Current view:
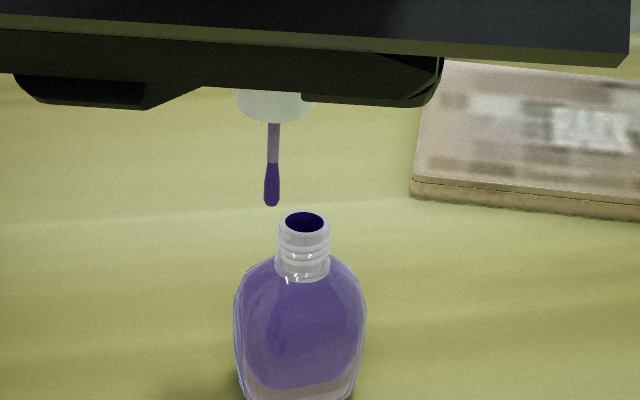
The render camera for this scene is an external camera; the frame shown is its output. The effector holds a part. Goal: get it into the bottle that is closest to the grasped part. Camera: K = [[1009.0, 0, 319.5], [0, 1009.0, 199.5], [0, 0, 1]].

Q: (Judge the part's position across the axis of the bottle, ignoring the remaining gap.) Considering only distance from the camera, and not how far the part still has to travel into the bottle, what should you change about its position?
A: Move it closer to the camera

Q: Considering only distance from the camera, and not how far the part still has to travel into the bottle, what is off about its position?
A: It is too far from the camera

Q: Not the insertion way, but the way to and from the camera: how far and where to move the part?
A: 3.4 mm closer to the camera

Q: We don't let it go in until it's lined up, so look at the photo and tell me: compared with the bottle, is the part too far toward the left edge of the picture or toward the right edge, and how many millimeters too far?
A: Toward the left edge, 8.1 mm

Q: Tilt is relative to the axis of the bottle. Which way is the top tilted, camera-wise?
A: Toward the camera.

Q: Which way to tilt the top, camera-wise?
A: Away from the camera.

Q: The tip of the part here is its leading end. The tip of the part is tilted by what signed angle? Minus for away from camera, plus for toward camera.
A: -5°
